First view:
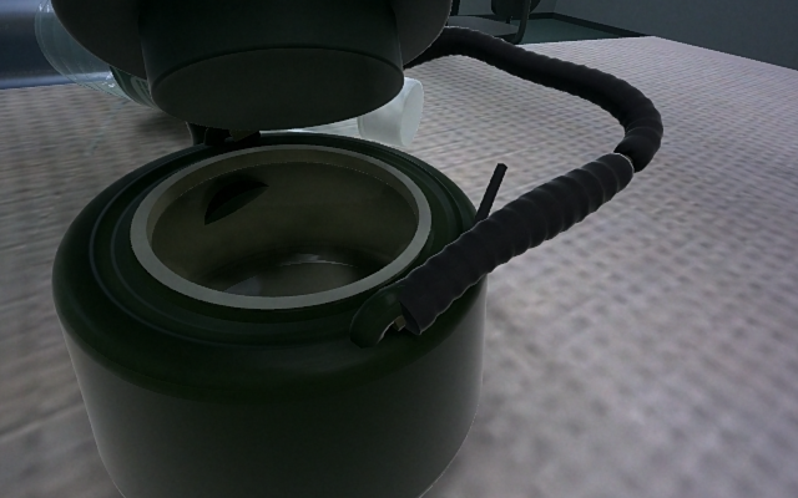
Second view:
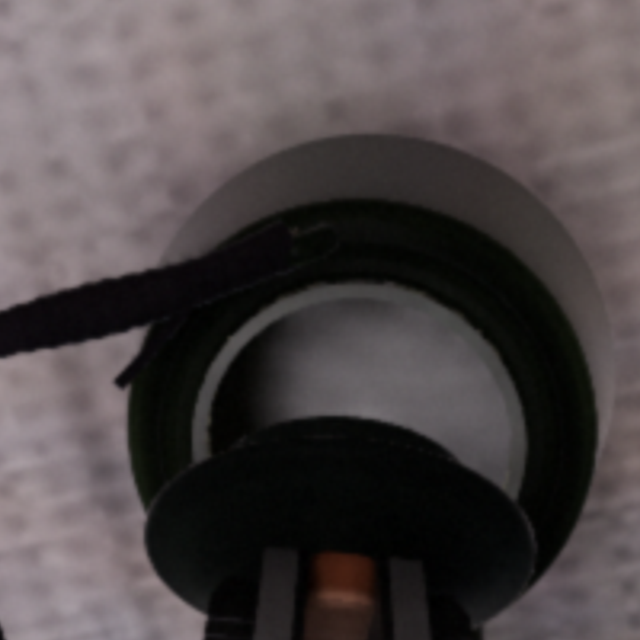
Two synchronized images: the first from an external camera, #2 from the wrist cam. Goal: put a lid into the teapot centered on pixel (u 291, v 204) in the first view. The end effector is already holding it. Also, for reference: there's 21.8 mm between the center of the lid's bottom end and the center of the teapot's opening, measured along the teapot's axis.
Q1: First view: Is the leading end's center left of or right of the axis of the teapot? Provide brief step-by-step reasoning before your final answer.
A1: Leading end at x=287, y=100, teapot at x=291, y=204
Gap along the axis ≈ 21.8 mm
Pushed straight in, it lands at x=296, y=204
Its miss has a component of 4.9 px right
Scale that way ≈ 4.9 px/mm
Offset = 4.9 / 4.9 = 1.0 mm
Answer: Right
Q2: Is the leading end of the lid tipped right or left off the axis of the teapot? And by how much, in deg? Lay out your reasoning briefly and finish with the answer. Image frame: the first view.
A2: Leading end at x=287, y=100
10 mm back along its center line: x=278, y=42
If it were straight, that would be at x=282, y=38
The difference has a component of 4.0 px left
At about 6.15 px/mm, that's 4.0 / 6.15 = 0.7 mm
Its rear end leans asin(0.7 / 10) = 4° that way, so its leading end points right
Answer: Right, 4°
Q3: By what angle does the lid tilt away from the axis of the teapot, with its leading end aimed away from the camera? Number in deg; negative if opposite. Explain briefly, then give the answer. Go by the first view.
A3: If it were straight, the lid would be seen about 71° from end-on
It's seen about 108° from end-on
Its rear end leans 108 - 71 = 37° away from the camera, so its leading end points toward the camera
Answer: -37
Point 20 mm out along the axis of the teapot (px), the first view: x=282, y=110
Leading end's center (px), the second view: x=342, y=491
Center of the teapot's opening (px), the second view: x=357, y=449
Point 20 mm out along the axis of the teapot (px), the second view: x=349, y=488
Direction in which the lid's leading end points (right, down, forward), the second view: [0.06, -0.85, 0.53]
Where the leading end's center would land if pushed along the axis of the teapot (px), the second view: x=351, y=448
